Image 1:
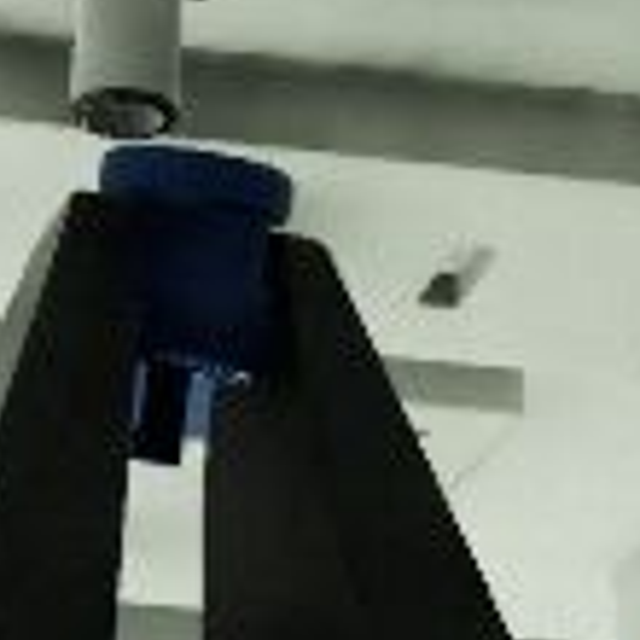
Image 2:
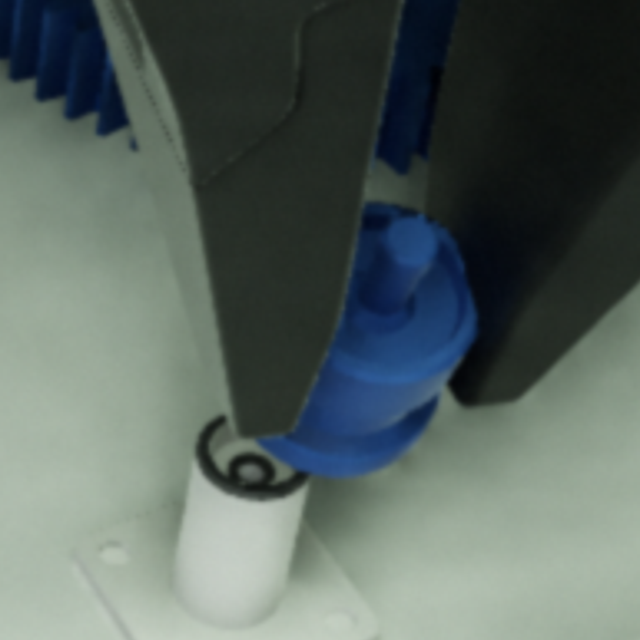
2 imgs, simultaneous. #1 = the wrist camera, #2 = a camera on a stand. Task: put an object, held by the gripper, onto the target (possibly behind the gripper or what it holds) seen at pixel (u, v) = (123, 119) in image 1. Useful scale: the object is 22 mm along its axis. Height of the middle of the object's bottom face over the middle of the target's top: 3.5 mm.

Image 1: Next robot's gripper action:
Tilt the object's tail end 6 degrees right and 15 degrees towards the camera, pivoting on its leading end. Shift the object 6 mm left. Then push it straight on.
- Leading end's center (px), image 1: (199, 165)
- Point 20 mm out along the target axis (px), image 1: (108, 369)
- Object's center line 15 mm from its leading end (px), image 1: (169, 363)
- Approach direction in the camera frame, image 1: [0.07, -0.87, 0.49]
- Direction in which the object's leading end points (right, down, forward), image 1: [0.16, -0.96, 0.24]
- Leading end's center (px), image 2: (330, 386)
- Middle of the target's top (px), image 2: (255, 450)
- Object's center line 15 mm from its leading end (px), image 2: (381, 288)
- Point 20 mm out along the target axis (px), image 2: (297, 254)
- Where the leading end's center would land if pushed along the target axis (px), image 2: (322, 419)
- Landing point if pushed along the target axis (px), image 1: (200, 123)
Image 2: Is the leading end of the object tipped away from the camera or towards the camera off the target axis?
Away
